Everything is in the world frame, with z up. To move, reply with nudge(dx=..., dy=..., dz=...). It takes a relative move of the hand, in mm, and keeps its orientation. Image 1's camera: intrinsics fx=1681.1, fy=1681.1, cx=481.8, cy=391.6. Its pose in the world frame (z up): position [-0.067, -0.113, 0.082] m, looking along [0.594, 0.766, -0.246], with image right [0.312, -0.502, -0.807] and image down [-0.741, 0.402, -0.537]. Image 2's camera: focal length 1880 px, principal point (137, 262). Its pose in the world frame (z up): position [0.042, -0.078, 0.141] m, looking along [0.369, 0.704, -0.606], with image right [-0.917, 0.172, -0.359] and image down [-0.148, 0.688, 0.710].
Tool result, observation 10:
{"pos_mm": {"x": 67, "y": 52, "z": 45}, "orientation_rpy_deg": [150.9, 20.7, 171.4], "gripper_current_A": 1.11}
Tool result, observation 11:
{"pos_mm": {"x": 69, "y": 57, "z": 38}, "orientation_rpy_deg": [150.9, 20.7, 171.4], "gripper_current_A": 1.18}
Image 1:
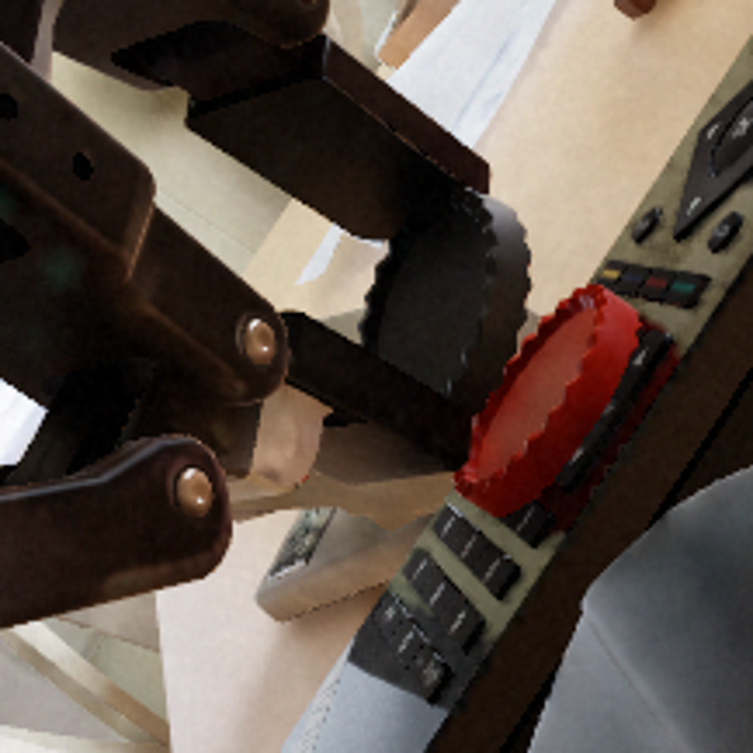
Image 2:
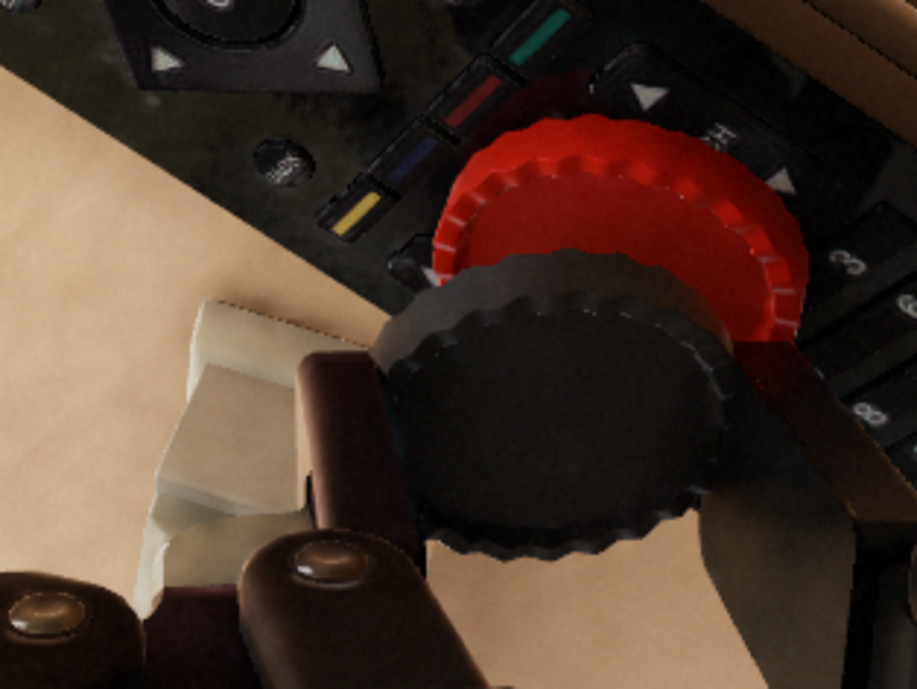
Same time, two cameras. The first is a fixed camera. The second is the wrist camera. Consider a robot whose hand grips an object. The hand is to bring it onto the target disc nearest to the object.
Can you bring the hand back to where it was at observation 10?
nudge(dx=-2, dy=-5, dz=7)
